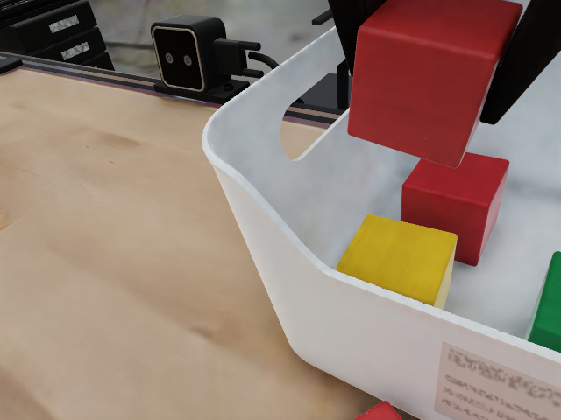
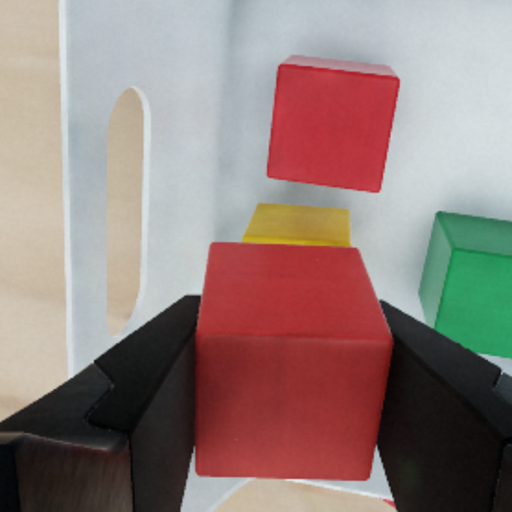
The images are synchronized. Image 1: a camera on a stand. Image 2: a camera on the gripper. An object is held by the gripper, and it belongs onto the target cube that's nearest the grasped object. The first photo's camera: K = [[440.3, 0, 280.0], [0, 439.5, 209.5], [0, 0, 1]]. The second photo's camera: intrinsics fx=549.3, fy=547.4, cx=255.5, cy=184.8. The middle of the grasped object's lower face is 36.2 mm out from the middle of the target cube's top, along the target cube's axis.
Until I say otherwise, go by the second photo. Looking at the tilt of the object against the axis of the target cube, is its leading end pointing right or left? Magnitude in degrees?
left, 10°
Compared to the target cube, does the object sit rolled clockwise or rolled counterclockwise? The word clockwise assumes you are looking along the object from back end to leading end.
clockwise
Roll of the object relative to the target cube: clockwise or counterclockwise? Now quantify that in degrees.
clockwise, 2°
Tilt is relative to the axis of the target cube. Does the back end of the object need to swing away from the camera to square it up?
No
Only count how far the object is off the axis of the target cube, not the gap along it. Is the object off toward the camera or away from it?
toward
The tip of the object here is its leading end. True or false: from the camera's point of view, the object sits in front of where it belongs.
True
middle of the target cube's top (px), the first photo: [396, 252]
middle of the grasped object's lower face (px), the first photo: [417, 122]
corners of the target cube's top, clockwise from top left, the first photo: [366, 211], [459, 232], [434, 303], [331, 272]
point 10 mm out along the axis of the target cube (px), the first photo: [397, 227]
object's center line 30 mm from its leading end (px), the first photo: [443, 14]
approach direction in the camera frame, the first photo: [0.13, 0.77, 0.62]
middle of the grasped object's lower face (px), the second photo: [280, 305]
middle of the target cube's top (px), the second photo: [293, 289]
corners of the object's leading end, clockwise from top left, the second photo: [209, 238], [359, 244], [343, 365], [207, 360]
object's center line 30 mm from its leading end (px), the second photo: [289, 413]
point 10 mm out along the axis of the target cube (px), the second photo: [290, 307]
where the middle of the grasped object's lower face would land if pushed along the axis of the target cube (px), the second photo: [294, 237]
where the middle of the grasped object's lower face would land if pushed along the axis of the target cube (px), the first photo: [410, 220]
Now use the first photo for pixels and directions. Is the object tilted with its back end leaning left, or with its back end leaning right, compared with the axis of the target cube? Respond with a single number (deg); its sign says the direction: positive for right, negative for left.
8
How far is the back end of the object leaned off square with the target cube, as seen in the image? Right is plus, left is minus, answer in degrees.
8°
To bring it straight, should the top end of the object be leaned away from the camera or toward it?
Lean it 6 degrees away from the camera.
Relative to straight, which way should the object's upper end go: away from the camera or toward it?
Its upper end should go away from the camera.
